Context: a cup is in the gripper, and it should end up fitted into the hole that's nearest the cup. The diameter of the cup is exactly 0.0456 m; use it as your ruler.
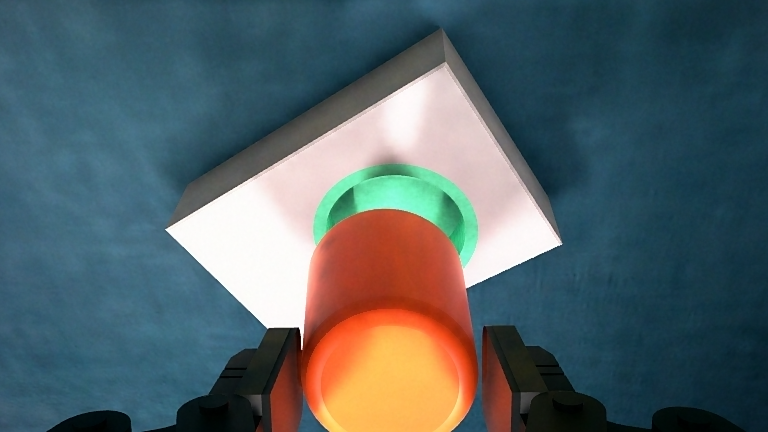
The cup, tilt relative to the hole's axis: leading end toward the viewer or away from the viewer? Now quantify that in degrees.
15 degrees away
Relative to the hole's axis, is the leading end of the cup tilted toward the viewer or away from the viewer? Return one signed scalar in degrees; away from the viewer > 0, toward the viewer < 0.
+15
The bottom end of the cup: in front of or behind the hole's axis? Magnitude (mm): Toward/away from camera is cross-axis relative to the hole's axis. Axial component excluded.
3.9 mm in front
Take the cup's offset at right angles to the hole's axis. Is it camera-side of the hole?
Yes.
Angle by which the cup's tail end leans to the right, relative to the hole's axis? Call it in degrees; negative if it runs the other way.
+1
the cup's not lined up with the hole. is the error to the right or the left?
to the left
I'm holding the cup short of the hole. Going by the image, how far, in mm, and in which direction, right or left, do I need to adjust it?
2.5 mm, right
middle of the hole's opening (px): (395, 234)
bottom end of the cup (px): (385, 281)
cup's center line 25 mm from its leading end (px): (384, 322)
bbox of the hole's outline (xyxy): [325, 175, 465, 287]
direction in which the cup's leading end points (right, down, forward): [0.01, -0.34, 0.94]
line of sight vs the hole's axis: 37 degrees
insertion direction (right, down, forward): [0.03, -0.57, 0.82]
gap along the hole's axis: 28.3 mm
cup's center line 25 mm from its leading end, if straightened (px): (382, 343)
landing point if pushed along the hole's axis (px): (387, 225)
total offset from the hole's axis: 4.7 mm
